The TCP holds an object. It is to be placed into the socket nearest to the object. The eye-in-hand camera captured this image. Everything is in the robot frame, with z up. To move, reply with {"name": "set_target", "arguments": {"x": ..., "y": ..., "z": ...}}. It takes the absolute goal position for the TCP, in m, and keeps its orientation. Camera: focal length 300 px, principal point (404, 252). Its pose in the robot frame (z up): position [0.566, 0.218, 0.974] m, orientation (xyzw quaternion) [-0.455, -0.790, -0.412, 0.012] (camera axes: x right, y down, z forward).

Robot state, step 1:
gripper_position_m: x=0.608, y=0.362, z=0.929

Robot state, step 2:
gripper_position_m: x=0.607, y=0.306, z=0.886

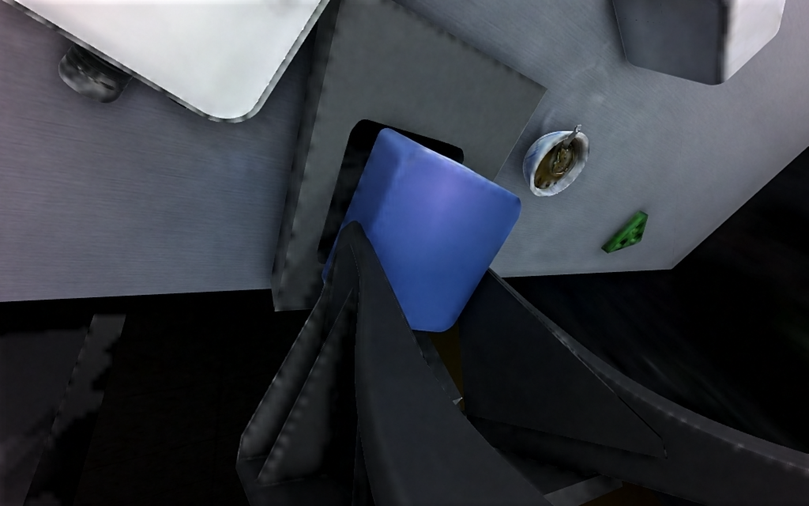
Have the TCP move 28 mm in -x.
{"name": "set_target", "arguments": {"x": 0.579, "y": 0.306, "z": 0.886}}
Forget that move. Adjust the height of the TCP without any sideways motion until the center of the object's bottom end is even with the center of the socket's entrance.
{"name": "set_target", "arguments": {"x": 0.607, "y": 0.306, "z": 0.875}}
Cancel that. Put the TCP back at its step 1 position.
{"name": "set_target", "arguments": {"x": 0.608, "y": 0.362, "z": 0.929}}
